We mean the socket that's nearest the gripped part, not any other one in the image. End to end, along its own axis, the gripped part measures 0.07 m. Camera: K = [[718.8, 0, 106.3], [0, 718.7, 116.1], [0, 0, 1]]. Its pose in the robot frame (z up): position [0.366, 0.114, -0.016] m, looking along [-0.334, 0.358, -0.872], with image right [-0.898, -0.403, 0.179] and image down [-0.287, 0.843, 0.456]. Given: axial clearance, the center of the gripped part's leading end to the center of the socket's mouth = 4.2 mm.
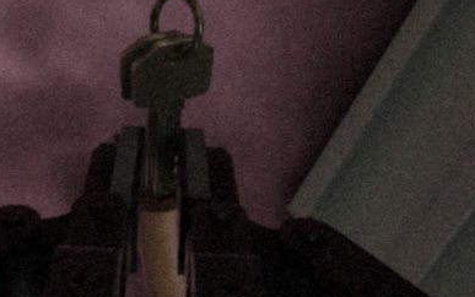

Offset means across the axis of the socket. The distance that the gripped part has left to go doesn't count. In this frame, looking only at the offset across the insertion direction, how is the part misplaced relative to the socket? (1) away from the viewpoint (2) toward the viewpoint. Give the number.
2
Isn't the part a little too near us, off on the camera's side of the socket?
Yes
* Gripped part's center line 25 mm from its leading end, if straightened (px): [149, 115]
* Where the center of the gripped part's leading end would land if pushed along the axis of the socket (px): [161, 199]
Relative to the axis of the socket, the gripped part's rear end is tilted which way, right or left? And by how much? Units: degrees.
6° right
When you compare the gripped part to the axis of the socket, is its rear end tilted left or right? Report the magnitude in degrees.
6° right
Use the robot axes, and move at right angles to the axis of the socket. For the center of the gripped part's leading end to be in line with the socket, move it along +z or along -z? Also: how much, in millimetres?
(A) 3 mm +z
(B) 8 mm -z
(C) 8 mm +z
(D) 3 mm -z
D
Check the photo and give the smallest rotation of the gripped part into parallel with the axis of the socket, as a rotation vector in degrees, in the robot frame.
[17, 11, 3]
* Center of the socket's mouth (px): [162, 192]
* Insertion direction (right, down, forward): [0.15, 0.86, 0.48]
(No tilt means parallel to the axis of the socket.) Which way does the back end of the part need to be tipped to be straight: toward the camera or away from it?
The back end needs to be tipped away from the camera.
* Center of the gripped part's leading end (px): [159, 188]
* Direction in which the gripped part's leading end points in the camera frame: [0.03, 0.66, 0.75]
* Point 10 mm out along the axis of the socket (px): [159, 165]
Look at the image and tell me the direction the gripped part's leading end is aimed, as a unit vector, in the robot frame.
[-0.47, 0.81, -0.35]
